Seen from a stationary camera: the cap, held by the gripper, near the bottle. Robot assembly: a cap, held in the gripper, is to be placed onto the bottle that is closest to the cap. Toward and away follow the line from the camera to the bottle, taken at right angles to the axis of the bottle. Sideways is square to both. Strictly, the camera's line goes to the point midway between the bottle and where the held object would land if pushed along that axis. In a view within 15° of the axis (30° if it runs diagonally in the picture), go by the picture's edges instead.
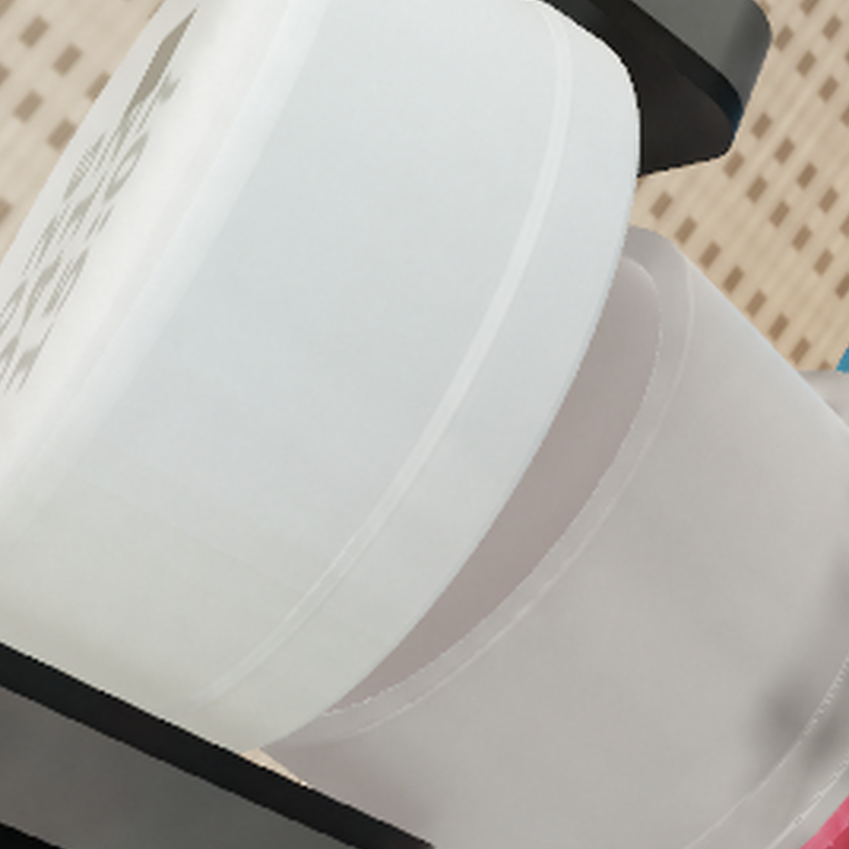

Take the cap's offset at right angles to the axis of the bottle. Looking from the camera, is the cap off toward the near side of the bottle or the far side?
Near side
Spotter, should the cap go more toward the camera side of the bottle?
No
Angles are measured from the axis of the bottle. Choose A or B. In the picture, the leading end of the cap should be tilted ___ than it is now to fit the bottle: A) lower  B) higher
A
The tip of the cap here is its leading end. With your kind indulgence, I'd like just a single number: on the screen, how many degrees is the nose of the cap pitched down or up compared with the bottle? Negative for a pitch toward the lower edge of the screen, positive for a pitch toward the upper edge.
+10.2°
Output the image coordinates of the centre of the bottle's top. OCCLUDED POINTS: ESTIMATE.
[436, 470]
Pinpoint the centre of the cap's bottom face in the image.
[376, 383]
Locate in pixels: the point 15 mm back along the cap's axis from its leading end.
[116, 233]
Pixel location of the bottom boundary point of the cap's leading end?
[171, 718]
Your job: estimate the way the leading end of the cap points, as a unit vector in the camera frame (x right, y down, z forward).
[0.84, 0.45, 0.31]
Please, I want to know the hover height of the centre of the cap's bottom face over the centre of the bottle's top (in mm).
6.2 mm
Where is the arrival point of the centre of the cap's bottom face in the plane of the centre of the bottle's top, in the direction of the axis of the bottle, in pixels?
[461, 458]
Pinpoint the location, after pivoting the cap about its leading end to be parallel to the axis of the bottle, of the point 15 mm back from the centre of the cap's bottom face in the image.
[149, 188]
